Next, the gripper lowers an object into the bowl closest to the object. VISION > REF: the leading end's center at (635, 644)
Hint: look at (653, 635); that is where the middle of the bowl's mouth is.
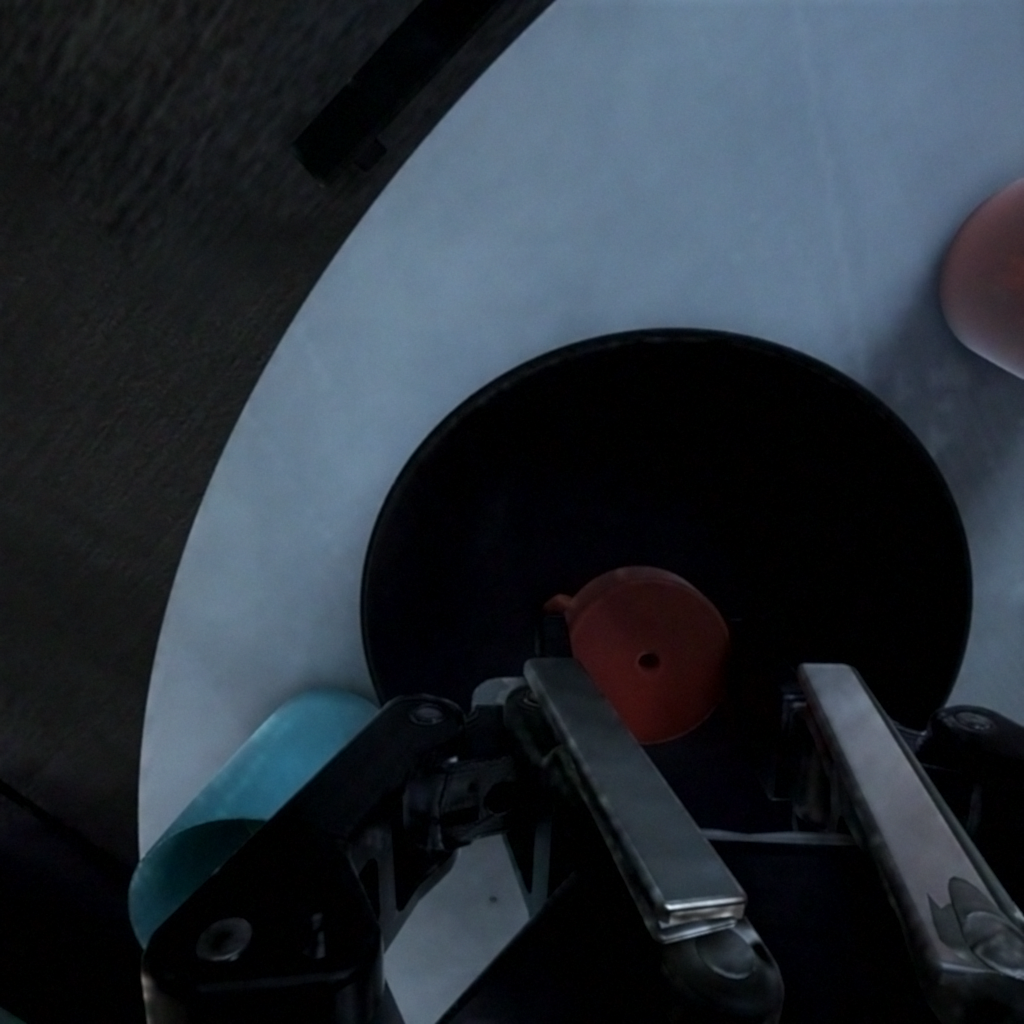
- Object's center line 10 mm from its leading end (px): (644, 658)
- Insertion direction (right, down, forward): [0.06, -0.33, 0.94]
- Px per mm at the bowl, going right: 3.6
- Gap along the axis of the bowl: 30.7 mm
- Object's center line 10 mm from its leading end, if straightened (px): (640, 666)
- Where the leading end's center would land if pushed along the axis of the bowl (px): (624, 588)
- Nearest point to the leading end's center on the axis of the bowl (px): (670, 697)
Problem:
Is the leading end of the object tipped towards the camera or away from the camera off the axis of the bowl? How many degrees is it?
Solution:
Away, 9 degrees
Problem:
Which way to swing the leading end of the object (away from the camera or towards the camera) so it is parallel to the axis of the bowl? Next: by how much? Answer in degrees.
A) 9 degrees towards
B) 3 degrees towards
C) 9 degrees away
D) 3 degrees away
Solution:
A
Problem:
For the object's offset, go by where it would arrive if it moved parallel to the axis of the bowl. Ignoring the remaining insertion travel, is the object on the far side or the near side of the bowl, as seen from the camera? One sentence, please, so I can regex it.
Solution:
It is on the near side.
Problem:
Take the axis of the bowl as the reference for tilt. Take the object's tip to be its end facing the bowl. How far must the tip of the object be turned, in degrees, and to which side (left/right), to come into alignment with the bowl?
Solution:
8 degrees, right
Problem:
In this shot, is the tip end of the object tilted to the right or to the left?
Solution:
It's tilted to the left.
